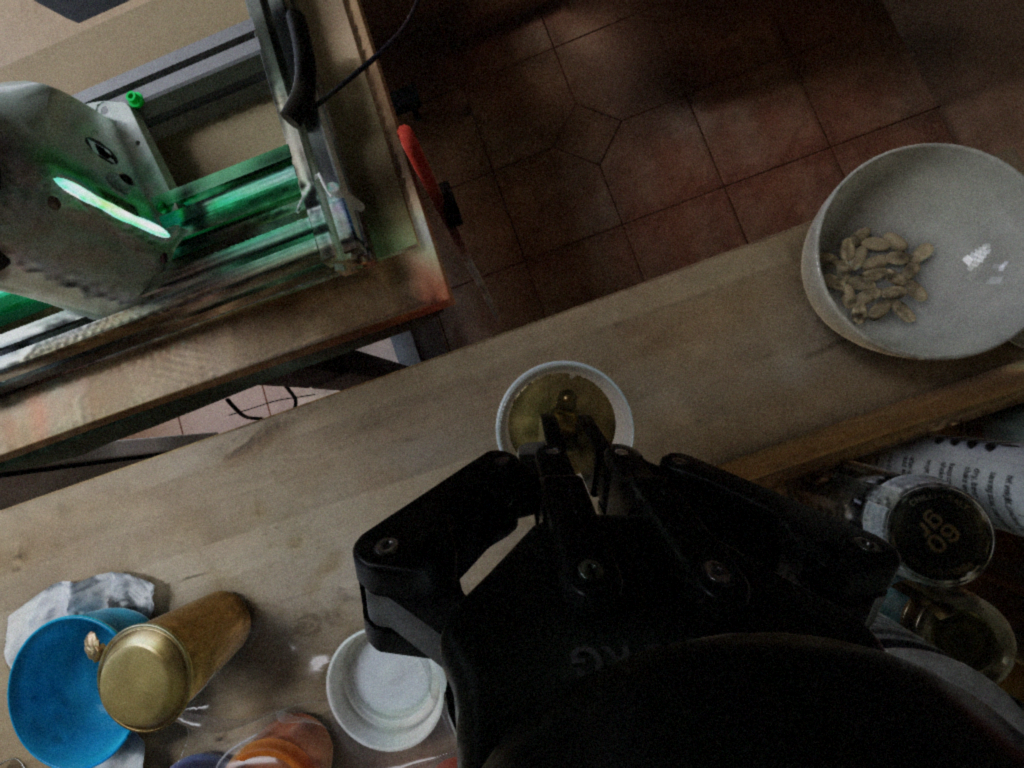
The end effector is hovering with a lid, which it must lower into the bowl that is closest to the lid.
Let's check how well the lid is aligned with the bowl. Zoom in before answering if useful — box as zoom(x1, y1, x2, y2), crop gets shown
zoom(450, 300, 700, 550)
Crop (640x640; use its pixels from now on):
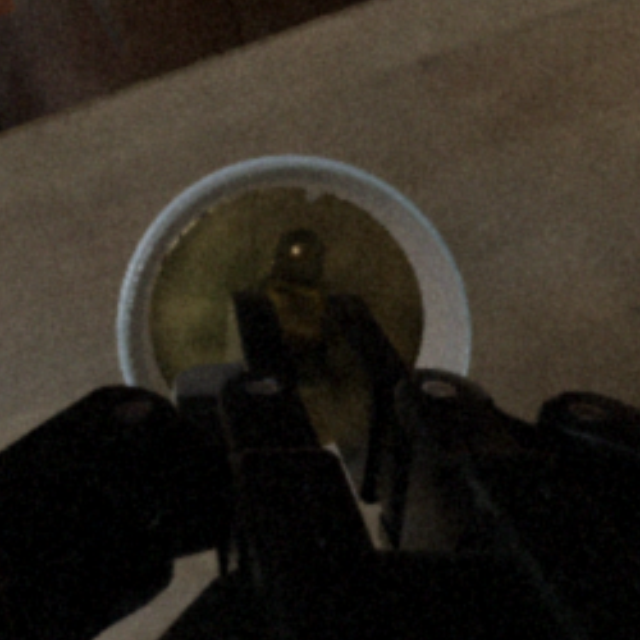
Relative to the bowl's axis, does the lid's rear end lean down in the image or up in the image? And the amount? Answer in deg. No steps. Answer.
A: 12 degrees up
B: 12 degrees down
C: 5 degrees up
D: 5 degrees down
B
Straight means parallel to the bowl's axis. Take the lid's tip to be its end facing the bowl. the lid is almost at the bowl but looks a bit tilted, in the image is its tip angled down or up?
its tip is angled up.
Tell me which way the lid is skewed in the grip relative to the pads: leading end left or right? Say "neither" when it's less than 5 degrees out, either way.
Right
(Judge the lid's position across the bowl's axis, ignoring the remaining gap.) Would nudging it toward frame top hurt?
Yes
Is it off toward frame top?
Yes
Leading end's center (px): [284, 320]
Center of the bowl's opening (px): [294, 334]
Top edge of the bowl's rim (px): [293, 167]
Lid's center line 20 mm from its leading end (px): [290, 348]
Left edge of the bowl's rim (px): [128, 333]
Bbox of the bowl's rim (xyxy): [130, 170, 465, 504]
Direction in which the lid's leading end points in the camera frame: [0.08, -0.15, 0.99]
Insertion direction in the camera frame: [0.09, 0.06, 0.99]
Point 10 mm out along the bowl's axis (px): [297, 337]
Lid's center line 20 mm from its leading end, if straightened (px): [289, 326]
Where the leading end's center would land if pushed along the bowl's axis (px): [278, 314]
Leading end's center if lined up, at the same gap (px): [302, 344]
